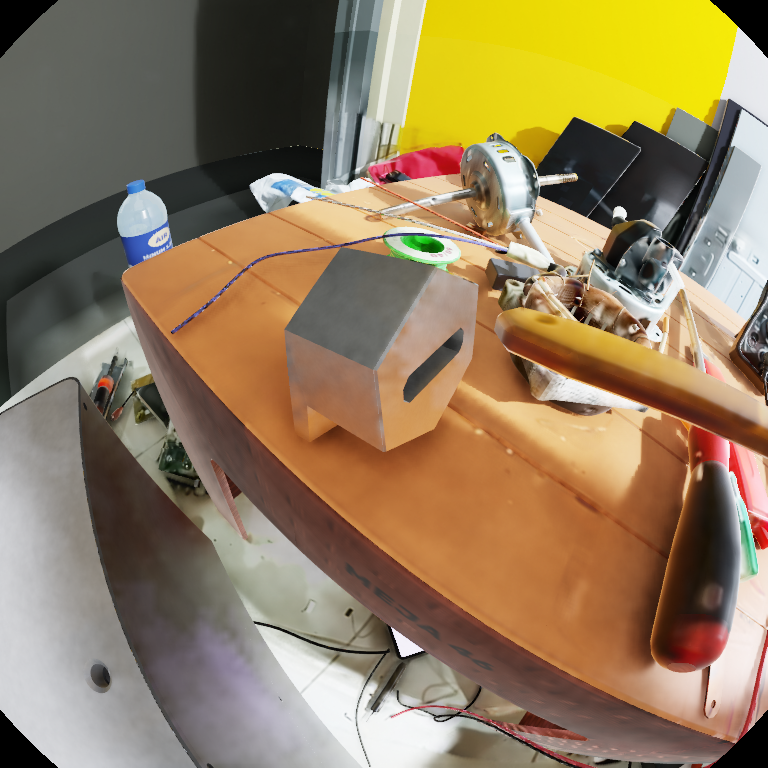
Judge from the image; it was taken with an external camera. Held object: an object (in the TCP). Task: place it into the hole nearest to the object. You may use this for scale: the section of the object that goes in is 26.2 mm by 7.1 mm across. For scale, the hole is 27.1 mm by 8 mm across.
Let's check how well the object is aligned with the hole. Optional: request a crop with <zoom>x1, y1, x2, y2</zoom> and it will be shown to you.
<zoom>298, 140, 768, 610</zoom>
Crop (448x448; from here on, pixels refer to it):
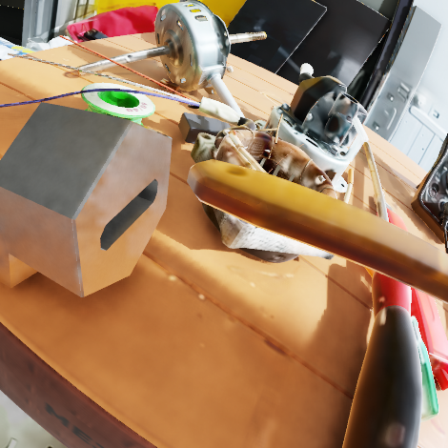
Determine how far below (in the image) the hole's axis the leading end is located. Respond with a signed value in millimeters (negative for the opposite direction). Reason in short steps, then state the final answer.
Leading end at (191, 171), hole at (132, 212)
Gap along the axis ≈ 7.1 mm
Pushed straight in, it lands at (168, 163)
Its miss has a component of 58.1 px up in the image
Scale that way ≈ 3.74 px/mm
Offset = 58.1 / 3.74 = 15.5 mm
Final answer: -15.5
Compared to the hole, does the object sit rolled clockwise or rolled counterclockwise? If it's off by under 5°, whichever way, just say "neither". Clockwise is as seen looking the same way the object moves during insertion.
Clockwise
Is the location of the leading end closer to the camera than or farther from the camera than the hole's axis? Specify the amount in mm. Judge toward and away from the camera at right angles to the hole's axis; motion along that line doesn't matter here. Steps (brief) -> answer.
Leading end at (191, 171), hole at (132, 212)
Gap along the axis ≈ 7.1 mm
Pushed straight in, it lands at (168, 163)
Its miss has a component of 18.0 px farther from the camera
Scale that way ≈ 1.41 px/mm
Offset = 18.0 / 1.41 = 12.8 mm
Final answer: Farther, 12.8 mm
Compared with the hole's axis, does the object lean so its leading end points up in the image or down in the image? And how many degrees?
0°
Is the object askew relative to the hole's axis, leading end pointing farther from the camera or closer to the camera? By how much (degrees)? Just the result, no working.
Closer, 1°
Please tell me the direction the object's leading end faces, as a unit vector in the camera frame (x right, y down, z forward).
[-0.79, -0.36, 0.49]
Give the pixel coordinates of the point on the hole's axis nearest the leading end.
(156, 222)
